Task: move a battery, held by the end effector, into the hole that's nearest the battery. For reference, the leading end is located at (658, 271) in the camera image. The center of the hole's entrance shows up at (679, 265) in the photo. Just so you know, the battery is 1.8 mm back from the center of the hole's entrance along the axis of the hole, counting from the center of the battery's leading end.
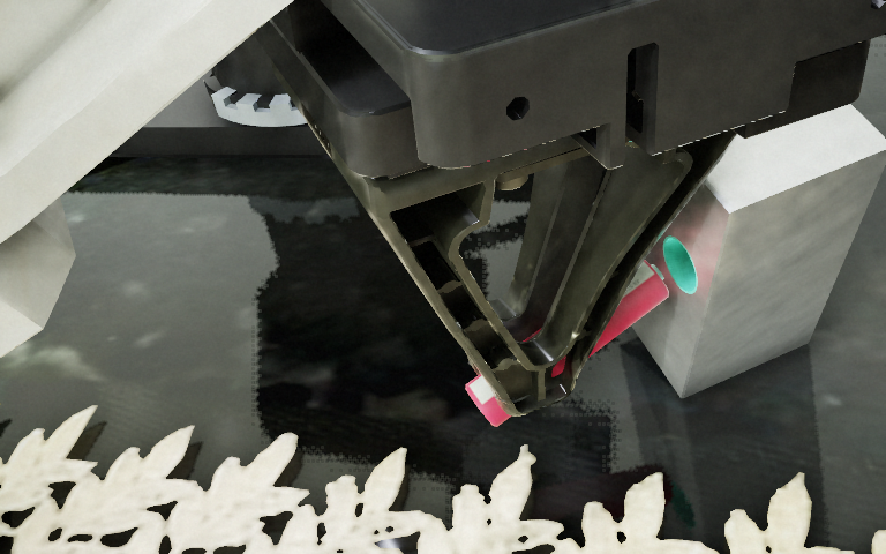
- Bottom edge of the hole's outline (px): (691, 291)
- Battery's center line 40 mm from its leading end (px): (496, 394)
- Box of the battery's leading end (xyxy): [642, 251, 674, 291]
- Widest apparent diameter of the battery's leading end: 51 px
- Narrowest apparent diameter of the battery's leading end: 8 px
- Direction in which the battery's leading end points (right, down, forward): [0.80, -0.61, -0.01]
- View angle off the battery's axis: 81°
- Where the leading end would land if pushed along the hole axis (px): (666, 268)

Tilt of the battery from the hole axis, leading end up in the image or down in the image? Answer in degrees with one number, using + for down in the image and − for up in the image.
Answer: -15

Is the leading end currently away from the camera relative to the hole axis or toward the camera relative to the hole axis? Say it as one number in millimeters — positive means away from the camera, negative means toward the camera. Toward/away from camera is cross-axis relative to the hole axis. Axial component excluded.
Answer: 6

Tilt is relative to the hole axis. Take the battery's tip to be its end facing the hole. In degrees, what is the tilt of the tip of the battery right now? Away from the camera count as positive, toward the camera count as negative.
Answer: -13°

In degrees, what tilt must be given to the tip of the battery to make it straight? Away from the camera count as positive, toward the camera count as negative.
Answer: +13°
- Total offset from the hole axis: 6 mm
